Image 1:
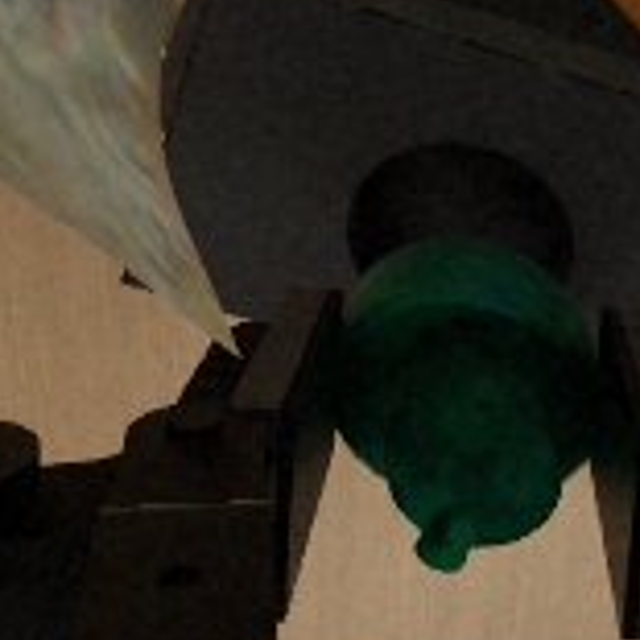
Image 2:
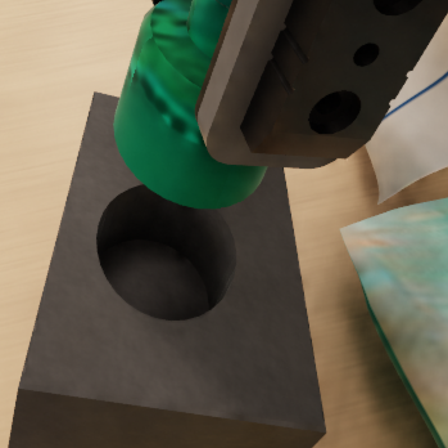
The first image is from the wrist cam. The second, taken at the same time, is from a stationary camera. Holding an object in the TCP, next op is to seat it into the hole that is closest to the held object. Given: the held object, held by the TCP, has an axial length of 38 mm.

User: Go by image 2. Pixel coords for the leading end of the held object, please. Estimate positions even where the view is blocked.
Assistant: (192, 138)

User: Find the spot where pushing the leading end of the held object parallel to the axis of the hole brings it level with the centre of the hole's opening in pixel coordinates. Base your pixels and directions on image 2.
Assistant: (152, 248)

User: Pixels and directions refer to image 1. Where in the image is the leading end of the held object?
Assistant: (469, 340)

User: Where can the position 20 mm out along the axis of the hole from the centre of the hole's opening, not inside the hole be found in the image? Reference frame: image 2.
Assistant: (193, 181)

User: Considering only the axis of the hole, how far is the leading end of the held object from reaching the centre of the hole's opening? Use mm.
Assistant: 32 mm

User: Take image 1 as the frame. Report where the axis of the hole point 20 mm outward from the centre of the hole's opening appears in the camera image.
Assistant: (463, 281)

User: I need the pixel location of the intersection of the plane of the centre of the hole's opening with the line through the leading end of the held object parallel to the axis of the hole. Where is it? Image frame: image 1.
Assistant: (467, 262)

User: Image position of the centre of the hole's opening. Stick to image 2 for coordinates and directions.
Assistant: (168, 244)

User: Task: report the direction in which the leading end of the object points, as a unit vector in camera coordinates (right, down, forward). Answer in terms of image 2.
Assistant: [-0.27, 0.73, 0.62]

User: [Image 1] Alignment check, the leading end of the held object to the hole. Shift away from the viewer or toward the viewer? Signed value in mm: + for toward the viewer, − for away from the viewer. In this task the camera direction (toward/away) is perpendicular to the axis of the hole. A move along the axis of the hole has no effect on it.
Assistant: 4

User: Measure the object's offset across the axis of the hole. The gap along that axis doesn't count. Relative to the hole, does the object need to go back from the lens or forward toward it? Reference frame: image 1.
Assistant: Forward toward the lens, 4 mm.

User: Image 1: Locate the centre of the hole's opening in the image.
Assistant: (462, 239)

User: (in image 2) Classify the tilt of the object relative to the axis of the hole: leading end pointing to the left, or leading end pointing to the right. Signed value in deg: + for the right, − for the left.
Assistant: 0.5
